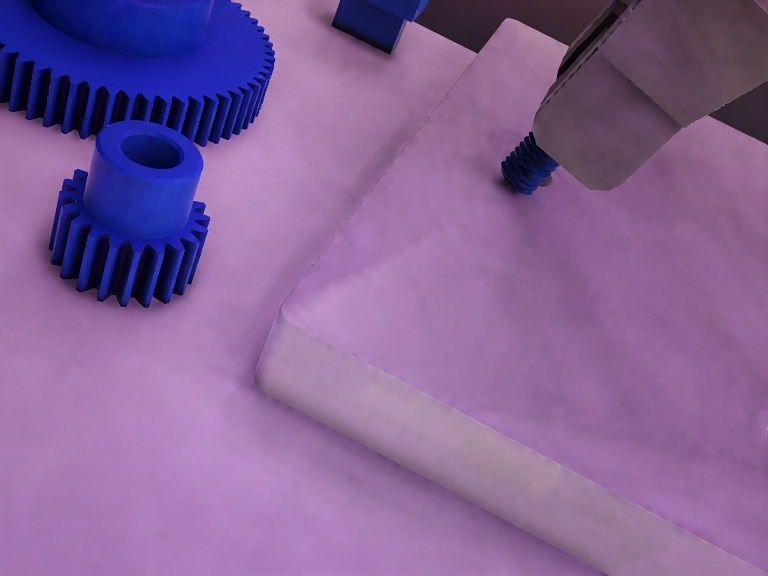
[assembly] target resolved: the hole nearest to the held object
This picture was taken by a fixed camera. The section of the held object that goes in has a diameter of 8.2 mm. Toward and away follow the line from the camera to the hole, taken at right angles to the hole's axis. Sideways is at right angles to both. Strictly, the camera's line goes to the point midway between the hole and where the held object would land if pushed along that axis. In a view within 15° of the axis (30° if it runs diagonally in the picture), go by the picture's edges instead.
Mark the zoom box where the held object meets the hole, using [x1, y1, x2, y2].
[430, 100, 580, 250]
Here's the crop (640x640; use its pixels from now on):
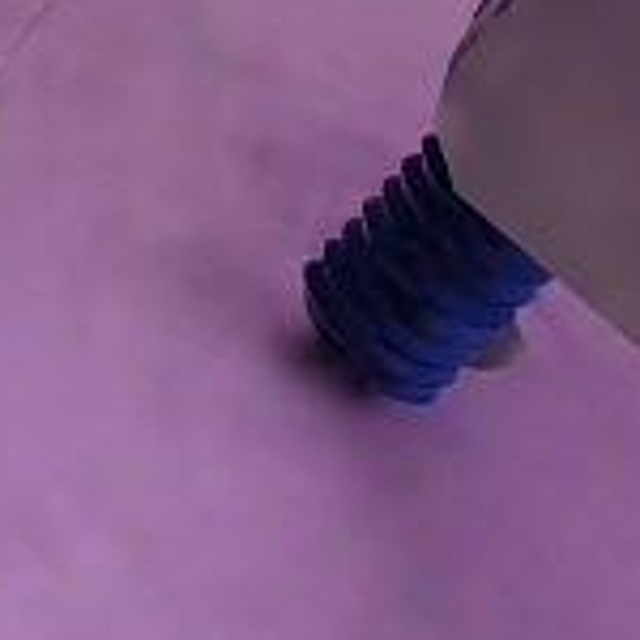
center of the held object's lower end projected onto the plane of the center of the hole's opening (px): (353, 361)
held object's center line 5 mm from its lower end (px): (442, 259)
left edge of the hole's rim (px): (342, 260)
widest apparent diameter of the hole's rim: 197 px
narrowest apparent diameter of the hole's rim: 87 px
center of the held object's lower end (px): (366, 336)
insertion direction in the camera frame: [-0.34, 0.74, 0.58]
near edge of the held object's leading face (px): (348, 372)
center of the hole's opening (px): (431, 306)
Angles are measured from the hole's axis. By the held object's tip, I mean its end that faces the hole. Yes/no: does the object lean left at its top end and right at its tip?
no
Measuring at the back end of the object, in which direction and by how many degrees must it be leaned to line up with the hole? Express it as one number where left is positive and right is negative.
+16°
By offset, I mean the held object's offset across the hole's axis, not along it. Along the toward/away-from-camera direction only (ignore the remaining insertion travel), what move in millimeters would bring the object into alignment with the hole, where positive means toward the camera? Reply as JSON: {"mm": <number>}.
{"mm": -8.5}
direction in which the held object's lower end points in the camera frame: [-0.58, 0.61, 0.54]
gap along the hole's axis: 0.13 cm
